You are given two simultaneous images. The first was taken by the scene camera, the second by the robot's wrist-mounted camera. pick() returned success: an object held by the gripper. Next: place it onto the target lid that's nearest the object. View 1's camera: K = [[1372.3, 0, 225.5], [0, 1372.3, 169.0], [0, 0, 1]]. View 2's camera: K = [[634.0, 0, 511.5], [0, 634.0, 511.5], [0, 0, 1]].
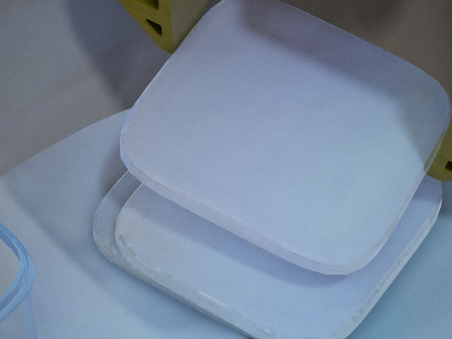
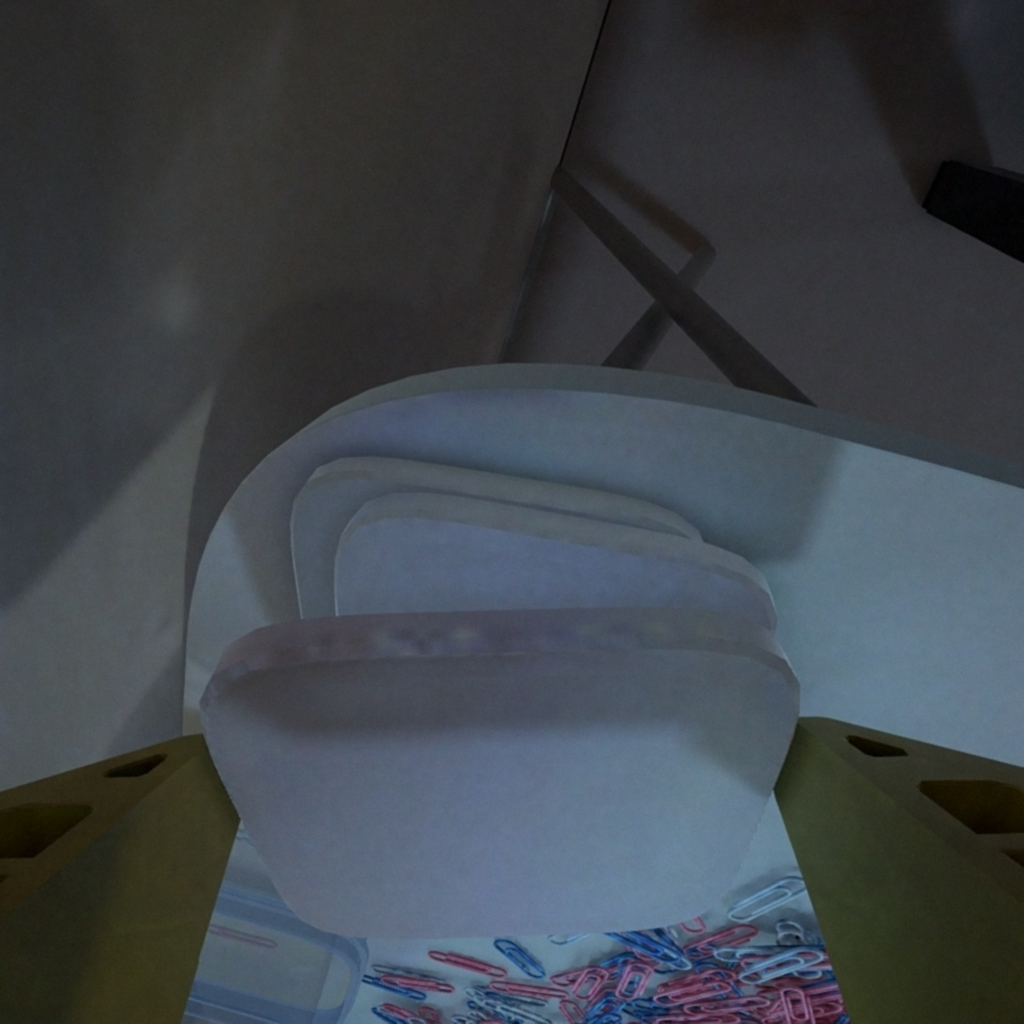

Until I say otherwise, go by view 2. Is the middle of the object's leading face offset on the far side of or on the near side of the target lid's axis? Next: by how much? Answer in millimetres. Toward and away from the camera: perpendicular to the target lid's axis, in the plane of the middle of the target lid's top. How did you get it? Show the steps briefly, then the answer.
View 2: leading end at (505, 790), target lid at (531, 693)
View 1: leading end at (288, 130), target lid at (280, 204)
Let g be the gap along the axis, d the offset away from view 2's camera, and s the offset to the right in view 2
s ≈ -1.7 mm
In view 2 it looks 15.5 mm out along the axis: 0.78 g + 0.62 d + 0.01 s = 15.5
In view 1 it looks 21.2 mm out along the axis: 0.64 g - 0.65 d - 0.4 s = 21.2
Solving: g = 25.2 mm, d = -6.7 mm
So: Near side, 6.7 mm

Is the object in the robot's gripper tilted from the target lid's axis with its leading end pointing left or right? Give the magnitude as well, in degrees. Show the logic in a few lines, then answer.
Leading end at (505, 790)
10 mm back along its center line: (506, 854)
If it were straight, that would be at (494, 853)
The difference has a component of 12.1 px right
At about 6.8 px/mm, that's 12.1 / 6.8 = 1.8 mm
Its back end leans asin(1.8 / 10) = 10° that way, so its leading end points left
So: Left, 10 degrees

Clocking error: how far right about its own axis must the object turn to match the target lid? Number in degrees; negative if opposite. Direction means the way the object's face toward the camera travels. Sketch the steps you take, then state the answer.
Across its leading end, its midline runs from (254, 798) to (753, 783)
Matched to the target lid, that would run from (248, 781) to (745, 799)
So it's rolled about 7° left
So: +7

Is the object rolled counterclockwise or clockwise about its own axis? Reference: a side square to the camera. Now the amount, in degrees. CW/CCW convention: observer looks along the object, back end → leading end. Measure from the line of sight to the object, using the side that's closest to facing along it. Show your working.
Across its leading end, its midline runs from (254, 798) to (753, 783)
Square to the camera, that would run from (254, 797) to (753, 784)
So it's rolled about 0°
So: 0 degrees
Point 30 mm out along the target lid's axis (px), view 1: (280, 135)
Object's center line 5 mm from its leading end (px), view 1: (291, 119)
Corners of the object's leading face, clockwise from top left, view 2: (173, 618), (820, 601), (711, 897), (305, 910)
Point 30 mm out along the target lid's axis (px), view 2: (507, 844)
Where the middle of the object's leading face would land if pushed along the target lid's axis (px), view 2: (526, 669)
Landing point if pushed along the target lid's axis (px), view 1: (287, 187)
